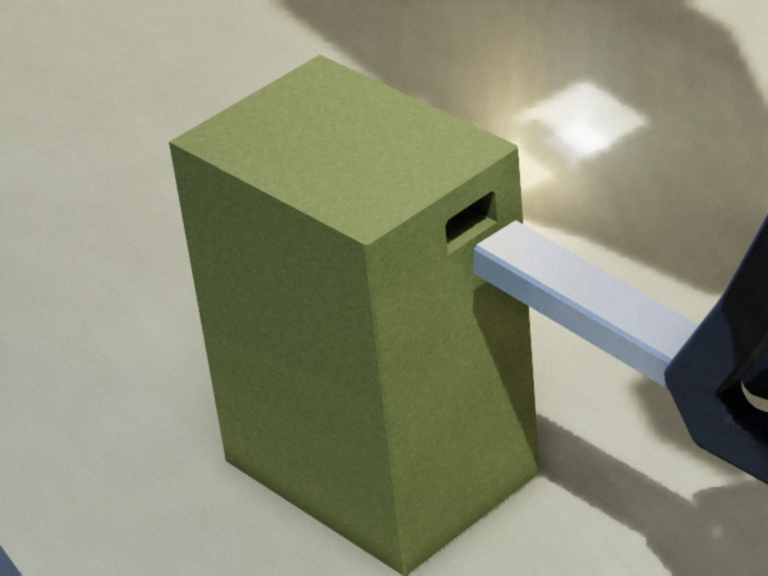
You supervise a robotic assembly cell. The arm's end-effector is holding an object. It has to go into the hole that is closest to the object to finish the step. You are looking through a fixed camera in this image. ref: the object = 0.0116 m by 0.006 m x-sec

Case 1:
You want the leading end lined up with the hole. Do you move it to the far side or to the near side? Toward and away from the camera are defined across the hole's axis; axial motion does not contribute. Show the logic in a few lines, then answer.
Leading end at (495, 245), hole at (471, 222)
Gap along the axis ≈ 5.6 mm
Pushed straight in, it lands at (473, 234)
Its miss has a component of 7.1 px to the far side
Scale that way ≈ 3.28 px/mm
Offset = 7.1 / 3.28 = 2.2 mm
Answer: Near side
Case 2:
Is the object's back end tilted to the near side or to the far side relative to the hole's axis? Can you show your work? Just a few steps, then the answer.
If it were straight, the object would be seen about 55° from end-on
It's seen about 58° from end-on
Its back end leans 58 - 55 = 3° to the far side, so its leading end points to the near side
Answer: Far side
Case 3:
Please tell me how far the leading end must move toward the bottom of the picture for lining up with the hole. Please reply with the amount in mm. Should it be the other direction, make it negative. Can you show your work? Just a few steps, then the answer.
Leading end at (495, 245), hole at (471, 222)
Gap along the axis ≈ 5.6 mm
Pushed straight in, it lands at (473, 234)
Its miss has a component of 10.3 px toward the bottom of the picture
Scale that way ≈ 5.56 px/mm
Offset = 10.3 / 5.56 = 1.9 mm
Answer: -1.9
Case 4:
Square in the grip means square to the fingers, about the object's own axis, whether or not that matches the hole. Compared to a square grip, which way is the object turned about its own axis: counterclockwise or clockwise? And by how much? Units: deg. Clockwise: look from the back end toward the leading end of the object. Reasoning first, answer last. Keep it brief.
Across its leading end, its midline runs from (473, 259) to (517, 231)
Square in the fingers, that would run from (473, 260) to (517, 231)
So it's rolled about 2° clockwise
Answer: Clockwise, 2 degrees
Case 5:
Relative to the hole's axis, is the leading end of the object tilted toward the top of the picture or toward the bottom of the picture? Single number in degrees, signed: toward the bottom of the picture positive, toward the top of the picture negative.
-3
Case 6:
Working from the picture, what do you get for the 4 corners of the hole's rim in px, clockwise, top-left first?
(444, 221), (494, 189), (497, 222), (447, 255)
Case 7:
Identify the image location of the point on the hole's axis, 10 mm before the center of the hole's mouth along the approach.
(512, 242)
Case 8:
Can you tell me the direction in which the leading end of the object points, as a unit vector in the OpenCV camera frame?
[-0.71, -0.44, 0.55]
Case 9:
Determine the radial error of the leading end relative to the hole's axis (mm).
2.8 mm
